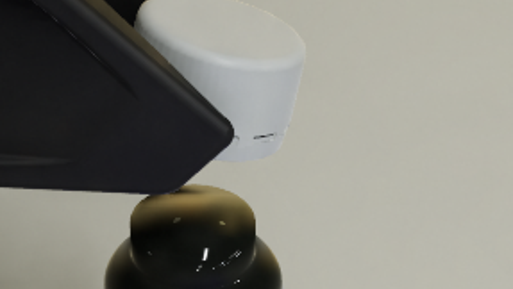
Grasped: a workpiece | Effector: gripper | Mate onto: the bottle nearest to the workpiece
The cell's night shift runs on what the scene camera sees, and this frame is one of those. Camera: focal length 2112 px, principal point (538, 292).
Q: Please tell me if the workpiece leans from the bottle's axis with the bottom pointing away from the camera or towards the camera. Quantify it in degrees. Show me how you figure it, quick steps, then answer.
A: If it were straight, the workpiece would be seen about 55° from end-on
It's seen about 66° from end-on
Its upper end leans 66 - 55 = 11° away from the camera, so its bottom points towards the camera
Answer: Towards, 11°
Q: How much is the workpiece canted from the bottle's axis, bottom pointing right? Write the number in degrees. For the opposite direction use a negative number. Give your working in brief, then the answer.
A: Bottom at (200, 123)
10 mm back along its center line: (218, 51)
If it were straight, that would be at (199, 56)
The difference has a component of 18.9 px right
At about 8.19 px/mm, that's 18.9 / 8.19 = 2.3 mm
Its upper end leans asin(2.3 / 10) = 13° that way, so its bottom points left
Answer: -13
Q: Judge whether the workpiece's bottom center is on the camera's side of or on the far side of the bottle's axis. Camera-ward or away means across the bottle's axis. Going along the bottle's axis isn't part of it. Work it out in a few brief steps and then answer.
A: Bottom at (200, 123), bottle at (192, 221)
Gap along the axis ≈ 13.2 mm
Pushed straight on, it lands at (201, 206)
Its miss has a component of 14.8 px away from the camera
Scale that way ≈ 4.68 px/mm
Offset = 14.8 / 4.68 = 3.2 mm
Answer: Far side
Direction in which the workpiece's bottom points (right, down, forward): [-0.29, 0.85, 0.43]
